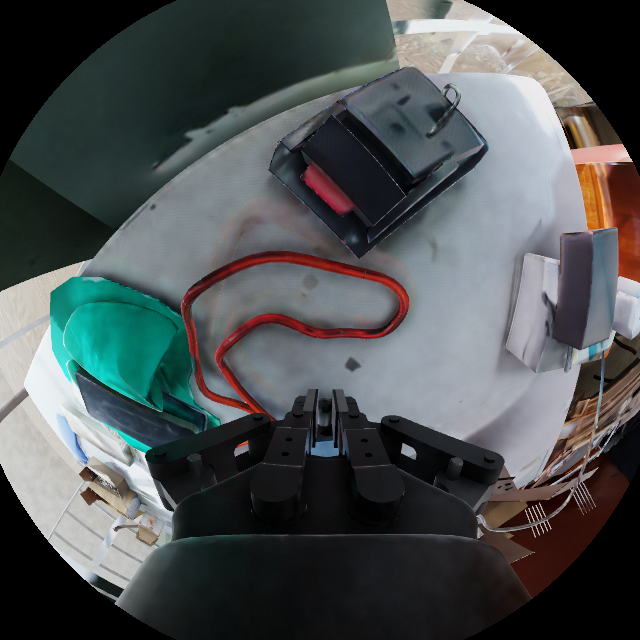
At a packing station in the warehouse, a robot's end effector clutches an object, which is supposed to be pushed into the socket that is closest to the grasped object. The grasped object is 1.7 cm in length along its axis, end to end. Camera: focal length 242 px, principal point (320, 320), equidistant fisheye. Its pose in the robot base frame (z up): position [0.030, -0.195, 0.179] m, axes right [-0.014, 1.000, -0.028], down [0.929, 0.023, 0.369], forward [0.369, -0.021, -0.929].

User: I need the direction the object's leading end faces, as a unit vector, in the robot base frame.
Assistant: [0.99, 0.00, 0.15]
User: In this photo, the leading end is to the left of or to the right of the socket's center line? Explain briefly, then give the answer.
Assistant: Leading end at (324, 423), socket at (327, 428)
Gap along the axis ≈ 2.6 mm
Pushed straight in, it lands at (324, 425)
Its miss has a component of 3.1 px to the left
Scale that way ≈ 1.49 px/mm
Offset = 3.1 / 1.49 = 2.1 mm
Answer: Left
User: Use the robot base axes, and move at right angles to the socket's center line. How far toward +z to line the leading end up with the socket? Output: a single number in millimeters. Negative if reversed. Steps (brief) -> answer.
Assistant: Move to the right ≈ 2.1 mm, along [0.00, 1.00, 0.02]
Move further from the camera ≈ -2.4 mm, along [0.00, 0.02, -1.00]
z: 2.1 × 0.02 + -2.4 × -1.0 = 2.4 mm
Answer: 2.4
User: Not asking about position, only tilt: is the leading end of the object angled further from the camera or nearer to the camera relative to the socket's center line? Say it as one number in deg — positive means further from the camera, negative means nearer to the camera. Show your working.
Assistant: If it were straight, the object would be seen about 44° from end-on
It's seen about 52° from end-on
Its back end leans 52 - 44 = 8° further from the camera, so its leading end points nearer to the camera
Answer: -8
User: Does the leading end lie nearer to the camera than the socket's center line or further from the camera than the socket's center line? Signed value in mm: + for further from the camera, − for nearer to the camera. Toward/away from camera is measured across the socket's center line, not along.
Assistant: 2.4
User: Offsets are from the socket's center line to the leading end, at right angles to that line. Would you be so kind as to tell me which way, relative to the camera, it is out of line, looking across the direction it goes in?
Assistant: Away from the camera
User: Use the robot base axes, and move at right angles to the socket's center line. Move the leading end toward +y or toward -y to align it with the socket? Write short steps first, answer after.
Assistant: Move to the right ≈ 2.1 mm, along [0.00, 1.00, 0.02]
Move further from the camera ≈ -2.4 mm, along [0.00, 0.02, -1.00]
y: 2.1 × 1.0 + -2.4 × 0.02 = 2.1 mm
Answer: +y
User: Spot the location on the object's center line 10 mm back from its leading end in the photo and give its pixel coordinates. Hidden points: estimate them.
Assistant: (325, 411)
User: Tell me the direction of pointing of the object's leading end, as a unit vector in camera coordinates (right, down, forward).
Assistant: [-0.02, 0.97, 0.23]
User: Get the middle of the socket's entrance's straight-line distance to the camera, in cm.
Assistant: 16.7 cm
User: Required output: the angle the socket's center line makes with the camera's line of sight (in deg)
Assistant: 43 degrees
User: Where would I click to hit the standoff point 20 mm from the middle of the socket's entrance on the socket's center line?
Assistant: (328, 407)
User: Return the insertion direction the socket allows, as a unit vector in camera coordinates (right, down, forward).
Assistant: [-0.01, 0.93, 0.37]
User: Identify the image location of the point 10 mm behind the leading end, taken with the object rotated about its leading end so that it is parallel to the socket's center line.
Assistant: (325, 412)
